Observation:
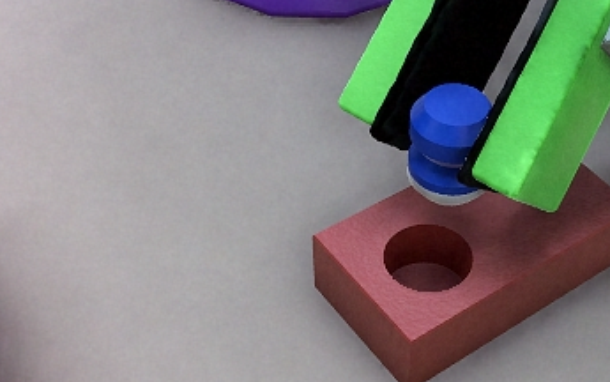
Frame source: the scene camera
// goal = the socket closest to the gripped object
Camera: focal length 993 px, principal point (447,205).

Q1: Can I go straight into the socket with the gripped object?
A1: No. Move the gripped object 2.2 mm to the left and 5.9 mm toward the viewer. Then push it straight in.
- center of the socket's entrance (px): (428,257)
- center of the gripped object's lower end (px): (448,184)
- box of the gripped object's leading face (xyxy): [411, 158, 486, 211]
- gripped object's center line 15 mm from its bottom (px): (455,109)
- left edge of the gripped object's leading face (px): (411,180)
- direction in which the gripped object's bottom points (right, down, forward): [-0.07, 0.70, 0.71]
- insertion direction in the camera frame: [-0.06, 0.69, 0.72]
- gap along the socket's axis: 10.7 mm
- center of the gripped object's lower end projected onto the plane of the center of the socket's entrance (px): (444,230)
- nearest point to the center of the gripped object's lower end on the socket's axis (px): (431,210)
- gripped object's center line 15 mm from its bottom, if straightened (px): (455,109)
